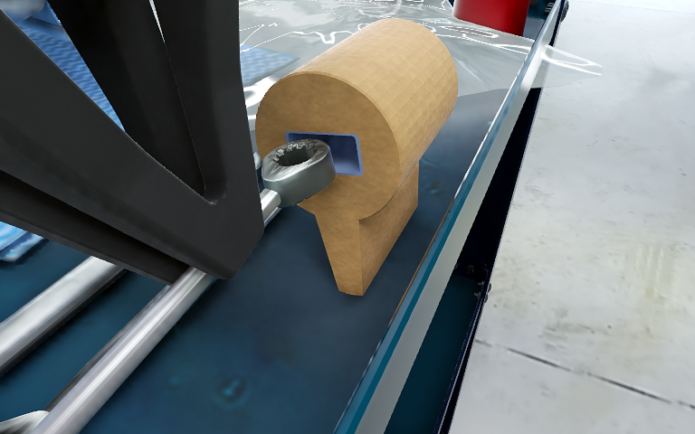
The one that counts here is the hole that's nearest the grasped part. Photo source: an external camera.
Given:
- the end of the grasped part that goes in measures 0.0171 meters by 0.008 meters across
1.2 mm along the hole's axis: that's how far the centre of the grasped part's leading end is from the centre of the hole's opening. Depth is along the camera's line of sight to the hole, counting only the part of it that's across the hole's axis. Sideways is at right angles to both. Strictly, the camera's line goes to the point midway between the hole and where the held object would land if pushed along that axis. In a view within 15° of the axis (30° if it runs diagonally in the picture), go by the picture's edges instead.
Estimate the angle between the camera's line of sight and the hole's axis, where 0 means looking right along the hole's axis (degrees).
39 degrees
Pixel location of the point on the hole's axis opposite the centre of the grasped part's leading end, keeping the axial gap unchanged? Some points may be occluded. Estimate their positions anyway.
[321, 155]
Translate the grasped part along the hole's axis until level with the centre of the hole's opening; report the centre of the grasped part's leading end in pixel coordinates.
[317, 149]
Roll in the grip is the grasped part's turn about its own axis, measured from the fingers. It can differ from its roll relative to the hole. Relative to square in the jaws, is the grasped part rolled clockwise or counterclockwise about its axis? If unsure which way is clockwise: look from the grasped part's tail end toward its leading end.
clockwise
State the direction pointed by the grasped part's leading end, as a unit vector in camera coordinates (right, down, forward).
[0.40, -0.59, 0.70]
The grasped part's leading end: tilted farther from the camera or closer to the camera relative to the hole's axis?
closer
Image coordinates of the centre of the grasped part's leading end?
[314, 151]
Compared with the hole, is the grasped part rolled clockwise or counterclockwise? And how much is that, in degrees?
counterclockwise, 2 degrees
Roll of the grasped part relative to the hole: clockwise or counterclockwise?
counterclockwise
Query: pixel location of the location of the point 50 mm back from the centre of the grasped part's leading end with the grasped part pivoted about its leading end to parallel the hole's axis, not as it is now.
[187, 269]
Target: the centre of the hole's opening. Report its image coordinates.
[323, 153]
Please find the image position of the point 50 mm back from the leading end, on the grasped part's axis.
[195, 283]
